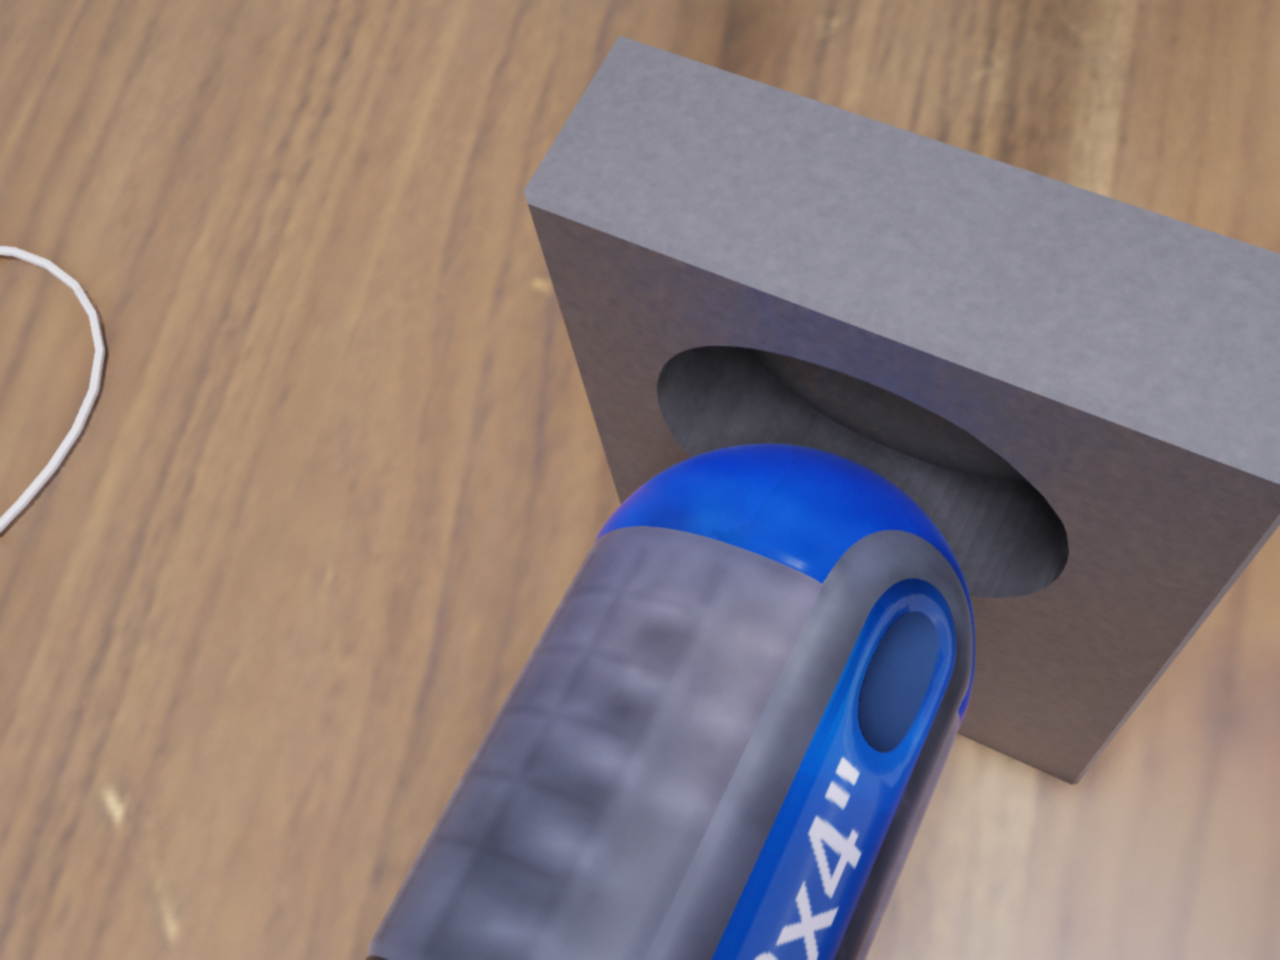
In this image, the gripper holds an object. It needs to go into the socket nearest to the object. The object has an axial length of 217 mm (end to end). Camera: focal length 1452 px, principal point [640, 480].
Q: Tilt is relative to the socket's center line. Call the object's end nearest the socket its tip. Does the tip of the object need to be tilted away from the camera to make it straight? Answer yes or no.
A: no

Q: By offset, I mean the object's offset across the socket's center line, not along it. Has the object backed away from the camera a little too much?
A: Yes

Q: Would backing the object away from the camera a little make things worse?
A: Yes
